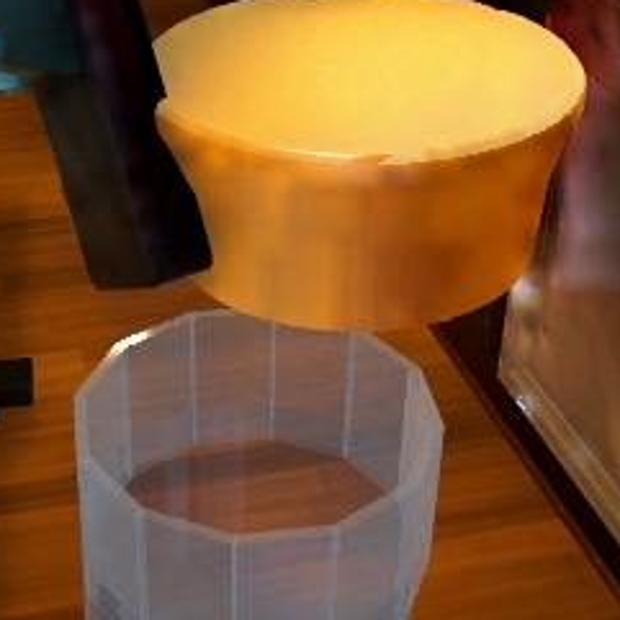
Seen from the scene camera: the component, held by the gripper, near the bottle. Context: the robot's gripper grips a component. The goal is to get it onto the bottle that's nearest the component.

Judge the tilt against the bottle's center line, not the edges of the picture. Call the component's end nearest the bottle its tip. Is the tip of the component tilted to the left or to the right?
The tip is tilted to the right.
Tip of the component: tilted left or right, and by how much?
Right by 2°
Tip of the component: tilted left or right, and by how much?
Right by 2°
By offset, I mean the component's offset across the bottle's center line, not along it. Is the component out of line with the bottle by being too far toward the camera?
No
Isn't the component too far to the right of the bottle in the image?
Yes
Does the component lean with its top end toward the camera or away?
away
